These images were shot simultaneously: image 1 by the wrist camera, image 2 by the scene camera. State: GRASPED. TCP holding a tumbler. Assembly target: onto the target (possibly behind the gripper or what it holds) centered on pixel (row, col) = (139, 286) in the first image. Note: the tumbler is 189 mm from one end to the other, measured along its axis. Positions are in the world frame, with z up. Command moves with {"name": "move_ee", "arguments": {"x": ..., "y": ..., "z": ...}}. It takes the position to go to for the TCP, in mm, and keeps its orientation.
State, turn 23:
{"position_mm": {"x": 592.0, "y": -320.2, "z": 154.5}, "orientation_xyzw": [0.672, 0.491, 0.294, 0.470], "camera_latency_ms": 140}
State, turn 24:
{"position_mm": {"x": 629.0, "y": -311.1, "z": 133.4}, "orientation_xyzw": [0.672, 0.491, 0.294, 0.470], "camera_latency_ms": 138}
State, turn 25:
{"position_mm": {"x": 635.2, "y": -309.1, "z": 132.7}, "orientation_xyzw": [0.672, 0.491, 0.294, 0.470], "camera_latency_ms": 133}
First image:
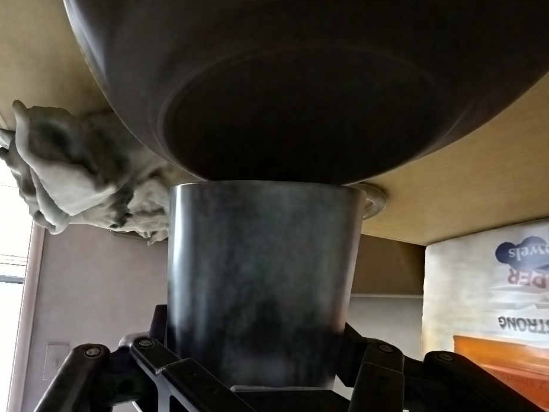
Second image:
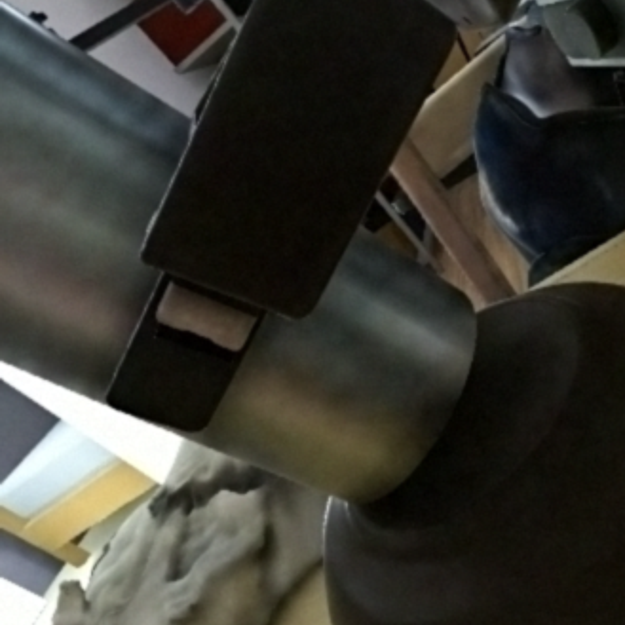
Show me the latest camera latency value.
133 ms
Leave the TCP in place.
{"name": "move_ee", "arguments": {"x": 635.2, "y": -309.1, "z": 132.7}}
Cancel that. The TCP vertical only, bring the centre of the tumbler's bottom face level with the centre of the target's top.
{"name": "move_ee", "arguments": {"x": 635.2, "y": -309.1, "z": 115.7}}
